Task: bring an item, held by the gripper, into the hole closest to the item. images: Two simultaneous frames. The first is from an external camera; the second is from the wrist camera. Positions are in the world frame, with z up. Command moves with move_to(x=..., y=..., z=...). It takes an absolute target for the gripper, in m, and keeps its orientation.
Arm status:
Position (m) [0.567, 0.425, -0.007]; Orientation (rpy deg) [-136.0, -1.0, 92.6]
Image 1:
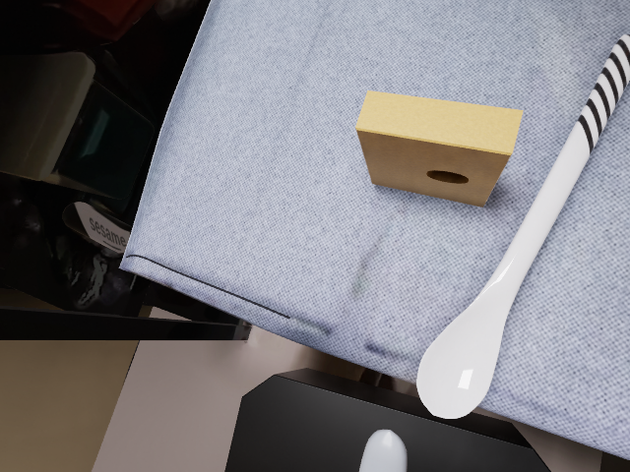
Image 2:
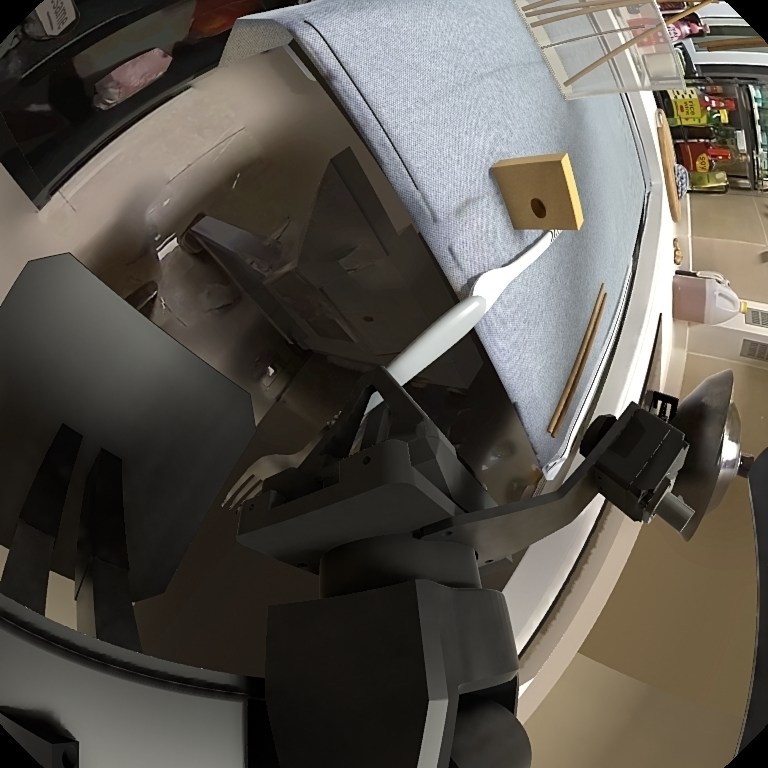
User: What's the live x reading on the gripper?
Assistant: 0.567
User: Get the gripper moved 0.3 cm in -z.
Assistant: move_to(x=0.567, y=0.425, z=-0.010)
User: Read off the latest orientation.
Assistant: [-136.0, -1.0, 92.6]
